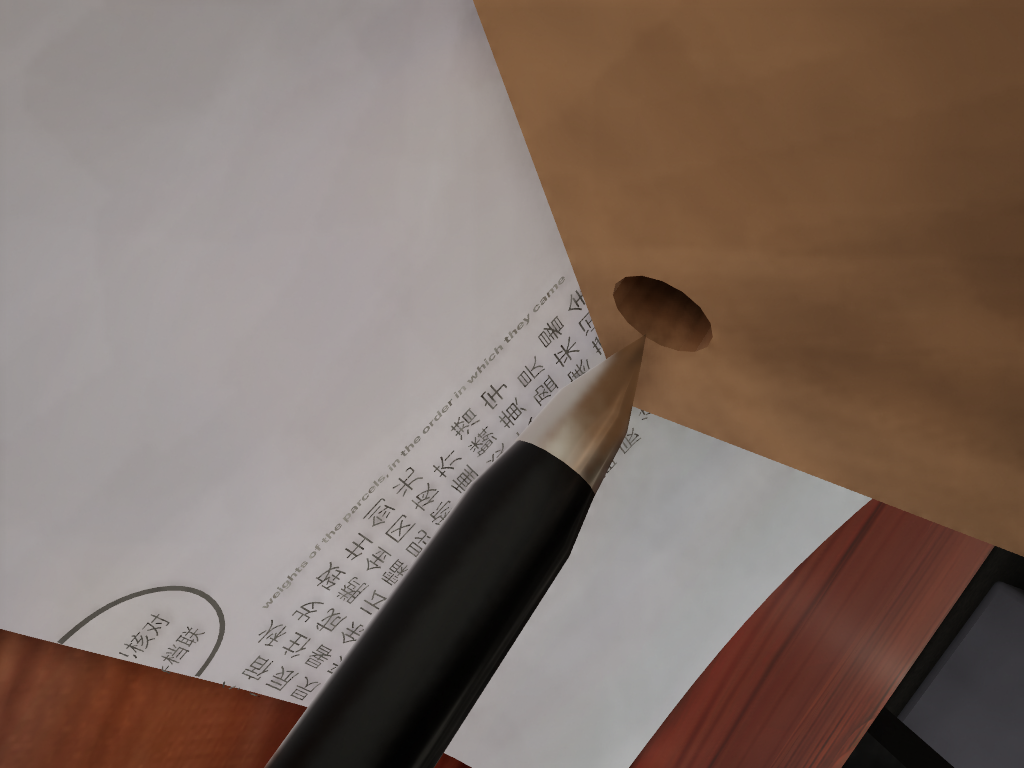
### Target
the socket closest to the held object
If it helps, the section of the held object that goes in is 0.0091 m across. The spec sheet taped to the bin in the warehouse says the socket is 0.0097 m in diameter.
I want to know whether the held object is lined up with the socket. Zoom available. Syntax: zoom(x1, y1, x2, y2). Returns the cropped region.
zoom(390, 210, 810, 630)
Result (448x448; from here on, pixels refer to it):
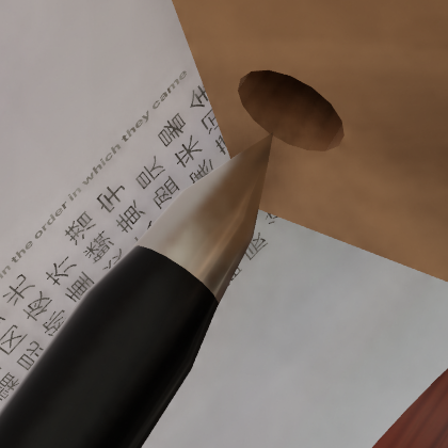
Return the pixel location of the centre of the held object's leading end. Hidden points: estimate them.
(273, 132)
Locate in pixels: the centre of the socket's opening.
(289, 112)
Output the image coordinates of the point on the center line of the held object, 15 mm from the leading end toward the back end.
(174, 277)
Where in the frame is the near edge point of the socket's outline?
(307, 84)
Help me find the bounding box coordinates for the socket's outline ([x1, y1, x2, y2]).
[237, 70, 344, 151]
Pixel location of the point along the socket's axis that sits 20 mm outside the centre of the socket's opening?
(159, 308)
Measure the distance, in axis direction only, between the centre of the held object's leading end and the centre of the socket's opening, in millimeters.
2 mm
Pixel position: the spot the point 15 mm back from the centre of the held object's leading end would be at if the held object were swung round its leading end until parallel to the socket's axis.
(176, 277)
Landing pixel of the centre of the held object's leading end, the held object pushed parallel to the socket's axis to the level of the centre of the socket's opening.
(286, 113)
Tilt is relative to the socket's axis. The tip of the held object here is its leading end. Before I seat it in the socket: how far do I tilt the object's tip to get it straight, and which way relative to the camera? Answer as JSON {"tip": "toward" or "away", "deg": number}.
{"tip": "away", "deg": 2}
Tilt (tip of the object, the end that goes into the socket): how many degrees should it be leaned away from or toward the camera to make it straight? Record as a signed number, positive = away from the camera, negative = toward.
2°
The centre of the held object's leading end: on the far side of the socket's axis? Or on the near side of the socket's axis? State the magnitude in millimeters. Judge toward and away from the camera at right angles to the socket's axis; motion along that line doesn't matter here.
0 mm
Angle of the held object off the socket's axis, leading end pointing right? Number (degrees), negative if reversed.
1
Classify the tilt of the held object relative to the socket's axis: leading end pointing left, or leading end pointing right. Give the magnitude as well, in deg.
Right, 1°
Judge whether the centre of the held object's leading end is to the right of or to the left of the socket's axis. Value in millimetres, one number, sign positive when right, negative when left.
0
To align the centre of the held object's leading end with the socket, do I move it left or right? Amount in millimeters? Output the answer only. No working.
0 mm
